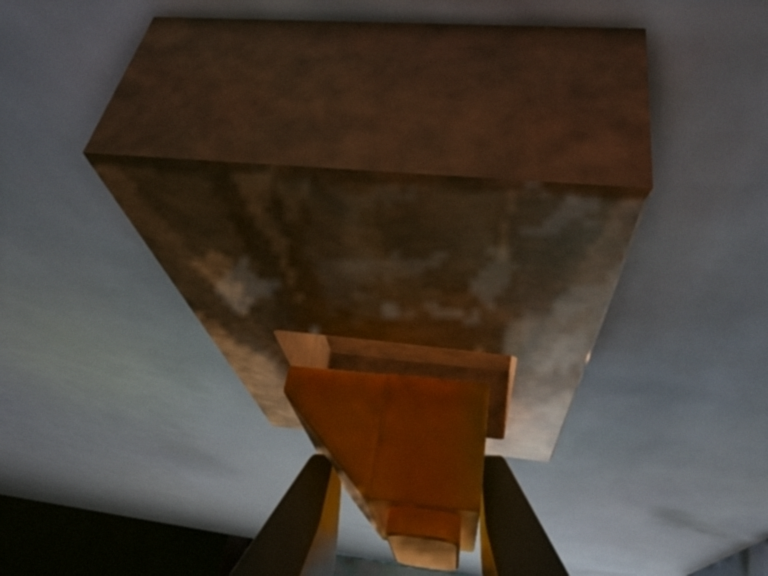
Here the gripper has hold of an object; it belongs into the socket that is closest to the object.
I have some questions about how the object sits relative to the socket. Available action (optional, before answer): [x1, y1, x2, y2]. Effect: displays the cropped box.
[110, 126, 560, 576]
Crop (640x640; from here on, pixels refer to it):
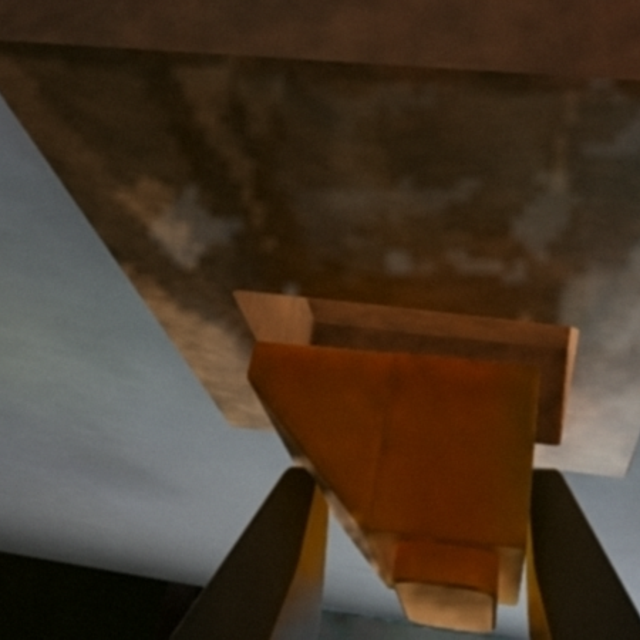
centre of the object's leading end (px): [404, 403]
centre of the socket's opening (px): [413, 377]
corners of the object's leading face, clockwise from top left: [253, 336], [540, 364], [529, 458], [300, 433]
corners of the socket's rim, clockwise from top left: [230, 289], [579, 326], [560, 447], [294, 413]
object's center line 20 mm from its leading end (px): [380, 570]
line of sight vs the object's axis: 70°
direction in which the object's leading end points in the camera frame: [0.14, -0.85, 0.50]
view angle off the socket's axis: 68°
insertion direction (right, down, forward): [0.17, -0.85, 0.50]
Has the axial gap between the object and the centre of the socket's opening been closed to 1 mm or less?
yes
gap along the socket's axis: 0.8 mm
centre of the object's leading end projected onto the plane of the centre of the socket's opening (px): [405, 397]
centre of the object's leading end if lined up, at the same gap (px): [412, 383]
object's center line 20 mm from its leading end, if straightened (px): [376, 570]
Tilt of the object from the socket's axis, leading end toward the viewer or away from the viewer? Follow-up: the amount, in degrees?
0°
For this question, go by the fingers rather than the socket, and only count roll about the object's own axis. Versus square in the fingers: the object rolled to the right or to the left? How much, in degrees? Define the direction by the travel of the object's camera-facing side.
0°
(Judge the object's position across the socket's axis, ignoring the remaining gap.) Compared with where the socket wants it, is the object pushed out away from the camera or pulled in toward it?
Pushed out
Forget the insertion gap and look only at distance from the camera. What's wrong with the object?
Too far from the camera.
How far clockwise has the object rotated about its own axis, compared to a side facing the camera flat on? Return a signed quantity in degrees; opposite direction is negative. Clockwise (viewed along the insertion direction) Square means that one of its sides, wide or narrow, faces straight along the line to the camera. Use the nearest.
-7
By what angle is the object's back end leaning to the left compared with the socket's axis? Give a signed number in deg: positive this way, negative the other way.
-1
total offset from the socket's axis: 7.1 mm
